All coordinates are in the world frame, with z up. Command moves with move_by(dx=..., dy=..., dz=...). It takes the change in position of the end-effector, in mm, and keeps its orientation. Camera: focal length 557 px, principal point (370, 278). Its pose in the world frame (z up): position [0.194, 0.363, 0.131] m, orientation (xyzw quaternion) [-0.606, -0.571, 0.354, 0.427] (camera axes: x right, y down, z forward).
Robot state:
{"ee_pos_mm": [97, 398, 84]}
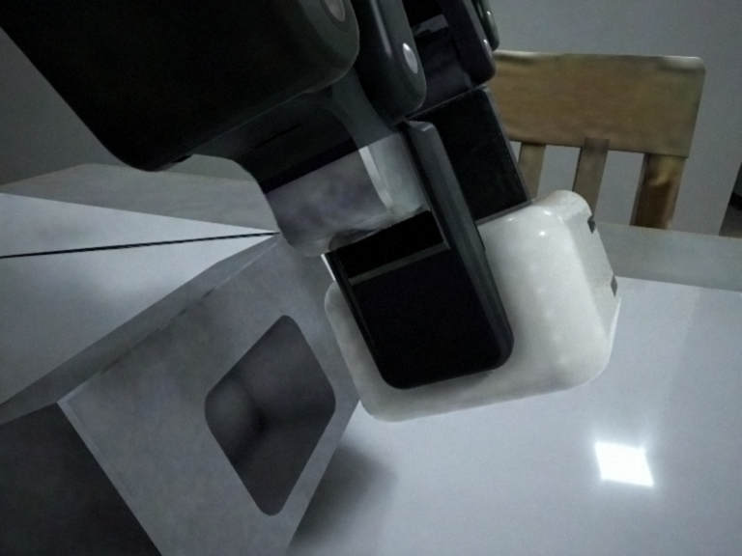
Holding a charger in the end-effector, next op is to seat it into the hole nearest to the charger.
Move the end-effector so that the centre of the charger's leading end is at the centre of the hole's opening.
move_by(dx=-7, dy=-22, dz=-24)

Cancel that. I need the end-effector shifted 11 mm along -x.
move_by(dx=-11, dy=0, dz=0)
